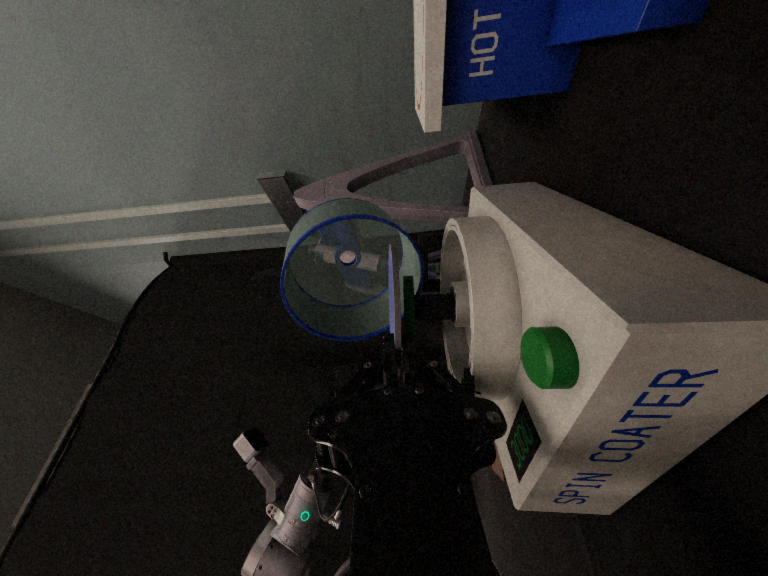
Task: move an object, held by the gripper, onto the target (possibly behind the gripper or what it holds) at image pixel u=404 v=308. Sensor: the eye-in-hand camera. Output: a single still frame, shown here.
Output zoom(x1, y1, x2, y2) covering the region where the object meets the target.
zoom(280, 180, 480, 380)
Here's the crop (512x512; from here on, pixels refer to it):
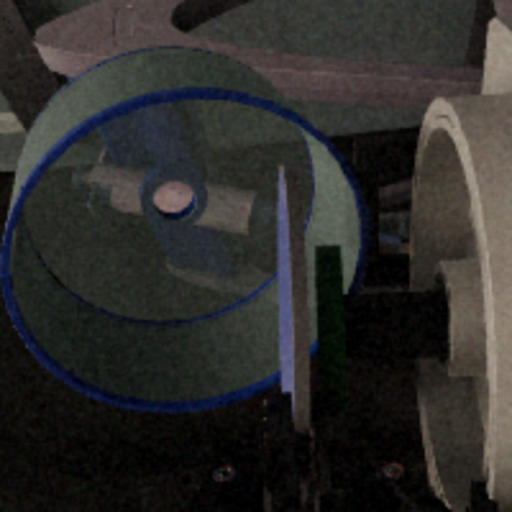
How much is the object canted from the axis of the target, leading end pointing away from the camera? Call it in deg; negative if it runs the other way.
7
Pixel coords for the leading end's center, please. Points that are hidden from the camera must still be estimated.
(296, 330)
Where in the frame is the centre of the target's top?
(319, 328)
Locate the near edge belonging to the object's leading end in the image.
(309, 330)
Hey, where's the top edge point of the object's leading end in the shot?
(291, 168)
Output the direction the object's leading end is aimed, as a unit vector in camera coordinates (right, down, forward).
[1.00, -0.03, 0.01]
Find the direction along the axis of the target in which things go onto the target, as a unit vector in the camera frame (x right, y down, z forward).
[0.99, -0.04, -0.11]
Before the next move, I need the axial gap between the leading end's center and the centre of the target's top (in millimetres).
7.8
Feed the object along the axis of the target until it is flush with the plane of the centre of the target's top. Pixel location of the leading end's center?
(319, 329)
